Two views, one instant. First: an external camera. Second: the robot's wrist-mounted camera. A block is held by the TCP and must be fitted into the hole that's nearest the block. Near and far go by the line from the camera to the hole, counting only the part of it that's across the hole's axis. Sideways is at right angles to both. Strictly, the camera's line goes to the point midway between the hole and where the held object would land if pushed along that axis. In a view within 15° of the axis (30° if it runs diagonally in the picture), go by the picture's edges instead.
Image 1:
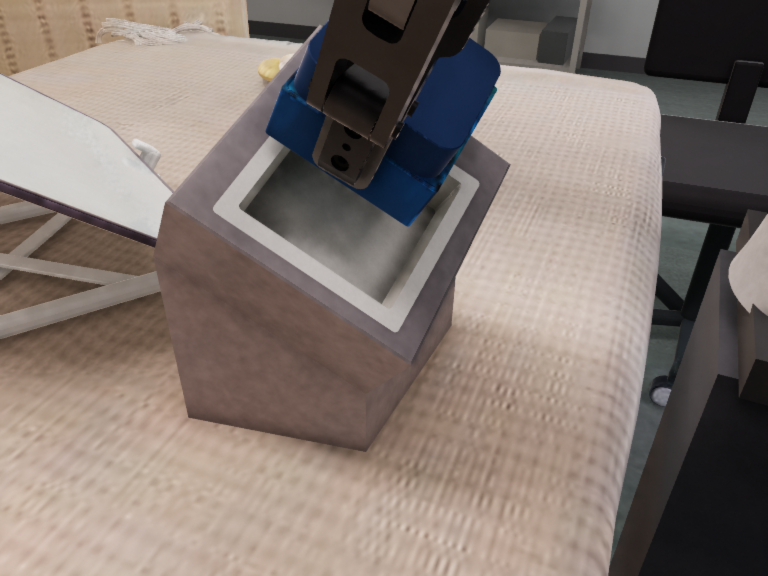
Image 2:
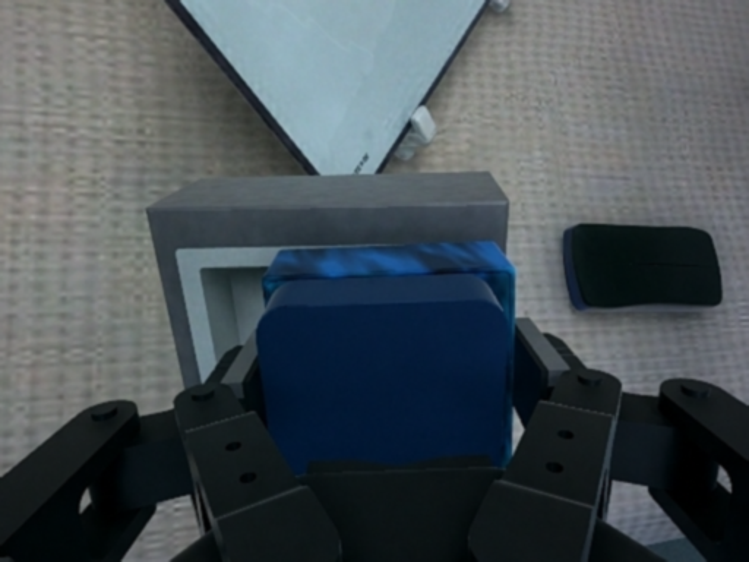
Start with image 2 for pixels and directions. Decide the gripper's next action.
Swing the block's tail end 3.5° to the left and 3.2° away from the viewer, pivoting on its leading end. Shift the block 24.0 mm to the left and 15.3 mm away from the viewer. Then push it straight in.

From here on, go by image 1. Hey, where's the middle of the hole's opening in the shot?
(359, 194)

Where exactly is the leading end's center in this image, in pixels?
(374, 128)

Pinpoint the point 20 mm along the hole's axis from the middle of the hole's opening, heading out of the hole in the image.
(379, 167)

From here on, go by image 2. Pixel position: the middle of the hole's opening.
(315, 357)

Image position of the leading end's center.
(393, 341)

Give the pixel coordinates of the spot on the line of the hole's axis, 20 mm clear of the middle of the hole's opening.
(303, 392)

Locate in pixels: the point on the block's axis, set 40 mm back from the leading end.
(398, 417)

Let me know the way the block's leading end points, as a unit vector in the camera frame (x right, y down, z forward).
[0.00, -0.35, 0.94]

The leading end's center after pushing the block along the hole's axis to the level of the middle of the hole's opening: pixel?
(393, 333)

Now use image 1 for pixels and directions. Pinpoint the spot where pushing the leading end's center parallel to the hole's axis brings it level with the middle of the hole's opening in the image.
(370, 136)
